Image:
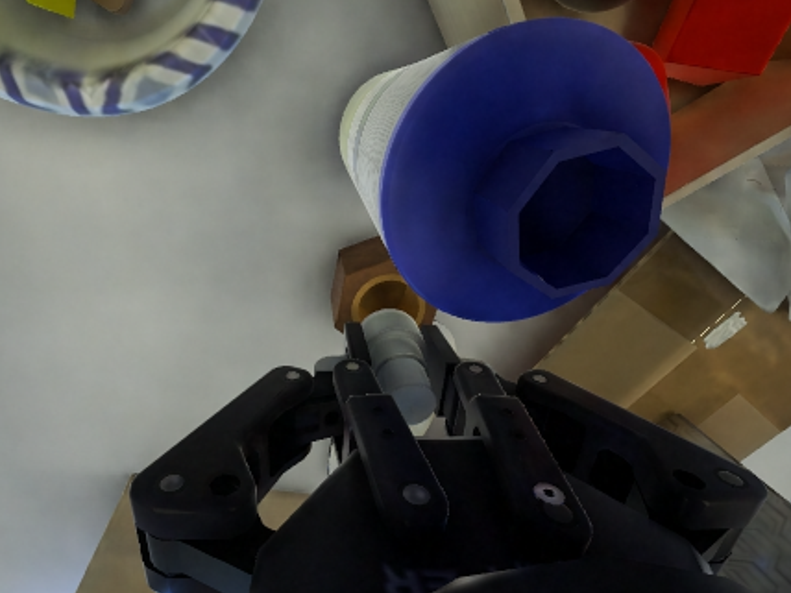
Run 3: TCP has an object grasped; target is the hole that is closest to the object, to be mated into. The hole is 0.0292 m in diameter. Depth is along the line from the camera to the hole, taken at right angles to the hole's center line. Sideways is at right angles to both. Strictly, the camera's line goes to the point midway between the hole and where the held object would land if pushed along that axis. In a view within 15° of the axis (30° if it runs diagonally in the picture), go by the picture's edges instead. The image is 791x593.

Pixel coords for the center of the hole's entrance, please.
(388, 309)
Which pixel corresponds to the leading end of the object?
(387, 338)
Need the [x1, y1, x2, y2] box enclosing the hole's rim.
[357, 280, 419, 336]
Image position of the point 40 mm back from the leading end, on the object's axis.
(405, 392)
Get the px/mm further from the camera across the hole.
1.9
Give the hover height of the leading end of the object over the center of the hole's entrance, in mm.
20.8 mm
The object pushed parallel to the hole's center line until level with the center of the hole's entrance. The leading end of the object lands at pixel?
(379, 316)
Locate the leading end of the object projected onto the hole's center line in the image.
(397, 331)
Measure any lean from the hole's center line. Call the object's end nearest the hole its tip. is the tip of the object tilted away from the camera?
yes
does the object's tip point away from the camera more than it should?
yes
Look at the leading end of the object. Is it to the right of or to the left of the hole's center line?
Left
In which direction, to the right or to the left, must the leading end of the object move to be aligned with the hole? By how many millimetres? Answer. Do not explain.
Right, 5.1 mm
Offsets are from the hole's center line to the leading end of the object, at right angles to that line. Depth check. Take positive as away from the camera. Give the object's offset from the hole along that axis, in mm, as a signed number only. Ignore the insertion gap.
+1.5
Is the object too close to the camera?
No.
